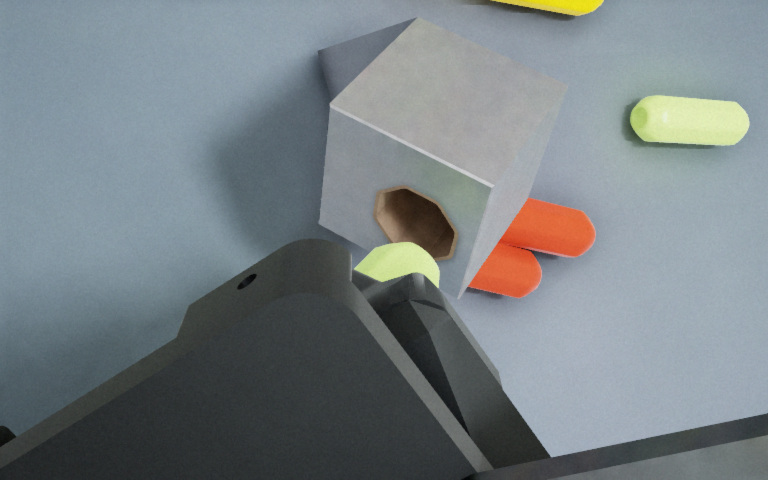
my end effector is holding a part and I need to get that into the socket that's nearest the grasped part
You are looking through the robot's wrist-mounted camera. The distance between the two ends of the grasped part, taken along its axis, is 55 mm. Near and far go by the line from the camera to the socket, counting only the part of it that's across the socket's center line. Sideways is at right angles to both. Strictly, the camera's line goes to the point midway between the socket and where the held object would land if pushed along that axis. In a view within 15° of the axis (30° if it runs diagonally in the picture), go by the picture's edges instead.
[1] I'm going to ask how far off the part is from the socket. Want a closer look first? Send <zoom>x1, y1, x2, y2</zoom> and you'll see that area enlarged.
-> <zoom>330, 50, 620, 340</zoom>
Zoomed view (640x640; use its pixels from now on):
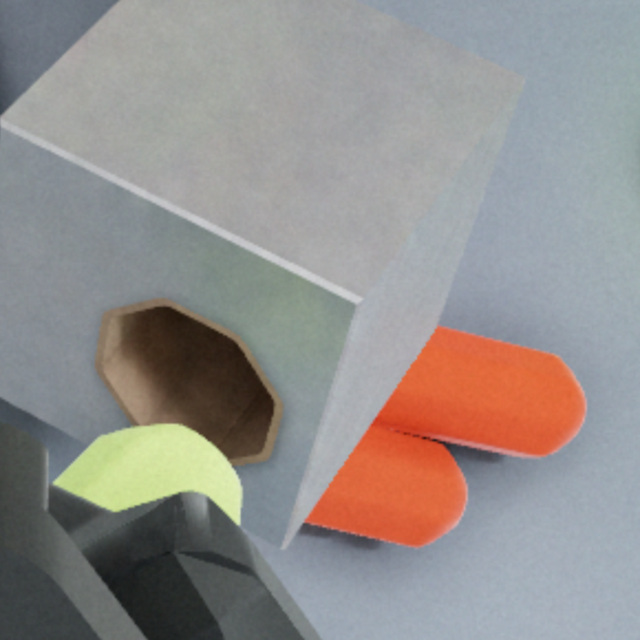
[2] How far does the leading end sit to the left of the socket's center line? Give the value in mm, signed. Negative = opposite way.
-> -6.3
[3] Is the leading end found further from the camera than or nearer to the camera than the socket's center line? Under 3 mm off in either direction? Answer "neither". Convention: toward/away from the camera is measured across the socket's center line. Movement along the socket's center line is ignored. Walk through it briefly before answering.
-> Leading end at (201, 462), socket at (186, 386)
Gap along the axis ≈ 13.1 mm
Pushed straight in, it lands at (259, 385)
Its miss has a component of 45.4 px nearer to the camera
Scale that way ≈ 5.77 px/mm
Offset = 45.4 / 5.77 = 7.9 mm
Answer: nearer
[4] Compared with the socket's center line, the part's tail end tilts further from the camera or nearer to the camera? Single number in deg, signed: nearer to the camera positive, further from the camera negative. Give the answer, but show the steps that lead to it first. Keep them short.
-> Leading end at (201, 462)
10 mm back along its center line: (139, 526)
If it were straight, that would be at (153, 525)
The difference has a component of 12.2 px further from the camera
At about 5.61 px/mm, that's 12.2 / 5.61 = 2.2 mm
Its tail end leans asin(2.2 / 10) = 13° that way, so its leading end points nearer to the camera
Answer: -13
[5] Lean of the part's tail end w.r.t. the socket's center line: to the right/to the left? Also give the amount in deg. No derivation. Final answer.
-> left, 6°
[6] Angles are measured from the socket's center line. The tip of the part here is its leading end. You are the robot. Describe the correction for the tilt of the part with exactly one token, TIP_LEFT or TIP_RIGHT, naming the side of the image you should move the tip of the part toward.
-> TIP_LEFT
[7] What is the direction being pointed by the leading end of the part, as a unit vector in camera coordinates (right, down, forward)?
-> [0.65, -0.65, 0.40]
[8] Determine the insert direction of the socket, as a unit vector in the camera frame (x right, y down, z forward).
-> [0.51, -0.62, 0.60]
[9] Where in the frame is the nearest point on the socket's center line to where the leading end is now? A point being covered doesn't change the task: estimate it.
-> (127, 461)
